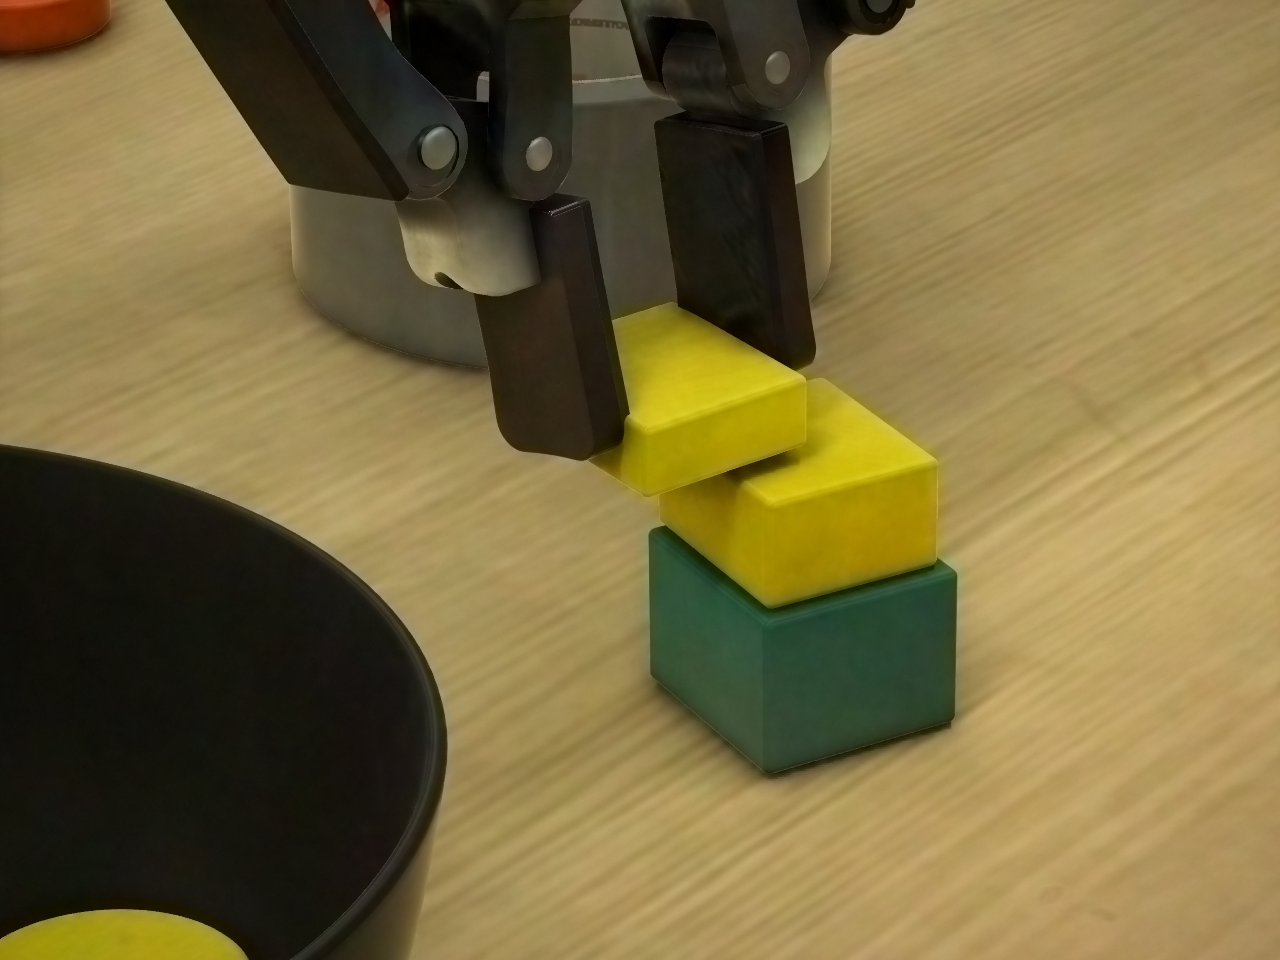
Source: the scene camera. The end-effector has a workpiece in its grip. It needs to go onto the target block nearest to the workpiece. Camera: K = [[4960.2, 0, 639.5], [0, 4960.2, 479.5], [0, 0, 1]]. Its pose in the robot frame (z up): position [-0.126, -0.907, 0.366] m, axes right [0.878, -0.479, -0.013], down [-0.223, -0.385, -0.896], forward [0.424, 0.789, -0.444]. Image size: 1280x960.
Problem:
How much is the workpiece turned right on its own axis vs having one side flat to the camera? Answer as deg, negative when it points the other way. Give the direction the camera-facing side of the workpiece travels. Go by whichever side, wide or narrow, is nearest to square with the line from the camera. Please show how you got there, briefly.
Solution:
Across its bottom, its midline runs from (578, 460) to (741, 406)
Square to the camera, that would run from (560, 434) to (760, 431)
So it's rolled about 35° right
So: 35
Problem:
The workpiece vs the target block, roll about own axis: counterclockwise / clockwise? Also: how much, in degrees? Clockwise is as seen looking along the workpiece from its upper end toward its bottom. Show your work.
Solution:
Across its bottom, its midline runs from (578, 460) to (741, 406)
Matched to the target block, that would run from (572, 455) to (747, 410)
So it's rolled about 7° counterclockwise
So: counterclockwise, 7 deg
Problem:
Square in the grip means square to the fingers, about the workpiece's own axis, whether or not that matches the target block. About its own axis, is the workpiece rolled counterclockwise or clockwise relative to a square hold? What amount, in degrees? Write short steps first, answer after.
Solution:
Across its bottom, its midline runs from (578, 460) to (741, 406)
Square in the fingers, that would run from (584, 463) to (734, 402)
So it's rolled about 6° clockwise
So: clockwise, 6 deg
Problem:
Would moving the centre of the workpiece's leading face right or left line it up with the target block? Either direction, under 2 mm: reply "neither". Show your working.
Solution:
Bottom at (660, 432), target block at (796, 437)
Gap along the axis ≈ 2.2 mm
Pushed straight on, it lands at (660, 446)
Its miss has a component of 135.8 px left
Scale that way ≈ 7.11 px/mm
Offset = 135.8 / 7.11 = 19.1 mm
So: right
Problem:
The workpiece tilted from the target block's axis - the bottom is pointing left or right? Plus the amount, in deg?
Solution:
0 deg
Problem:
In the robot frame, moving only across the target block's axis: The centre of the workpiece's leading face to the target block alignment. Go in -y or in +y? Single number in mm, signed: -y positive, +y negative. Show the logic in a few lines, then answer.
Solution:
Move right ≈ 19.1 mm, along [0.87, -0.49, 0.00]
Move away from the camera ≈ 2.9 mm, along [0.49, 0.87, 0.00]
y: 19.1 × -0.49 + 2.9 × 0.87 = -6.8 mm
So: 6.8
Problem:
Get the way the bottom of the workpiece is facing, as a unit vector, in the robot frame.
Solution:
[0.01, 0.01, -1.00]
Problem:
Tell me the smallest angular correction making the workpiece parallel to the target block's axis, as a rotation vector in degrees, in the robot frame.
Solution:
[0, 0, 0]
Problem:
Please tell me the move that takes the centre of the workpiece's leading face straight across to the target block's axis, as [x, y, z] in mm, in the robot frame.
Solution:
[18.1, -6.9, 0.0]
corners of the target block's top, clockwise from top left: (653, 415), (824, 373), (942, 458), (767, 504)
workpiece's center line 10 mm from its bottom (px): (659, 368)
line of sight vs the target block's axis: 64 deg
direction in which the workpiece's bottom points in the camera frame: [0.02, 0.89, 0.45]
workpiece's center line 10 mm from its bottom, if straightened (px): (659, 368)
